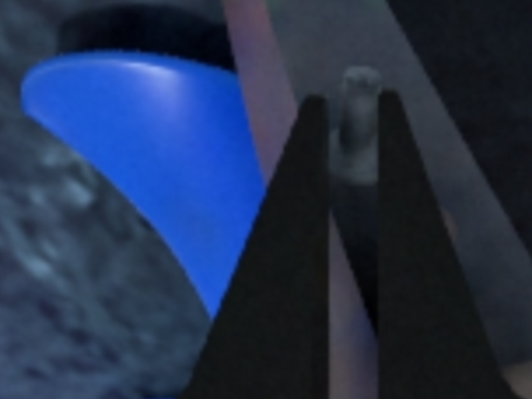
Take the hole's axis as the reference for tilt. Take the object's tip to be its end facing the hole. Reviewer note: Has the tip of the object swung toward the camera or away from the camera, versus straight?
The tip has swung 6° away from the camera.
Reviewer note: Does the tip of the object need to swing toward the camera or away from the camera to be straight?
The tip needs to swing 6° toward the camera.
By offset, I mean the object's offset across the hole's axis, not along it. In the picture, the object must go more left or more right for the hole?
More right
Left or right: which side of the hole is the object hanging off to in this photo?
left
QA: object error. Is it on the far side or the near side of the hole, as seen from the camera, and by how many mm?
Far side, 3.8 mm
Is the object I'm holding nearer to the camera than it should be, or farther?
It's farther than it should be.
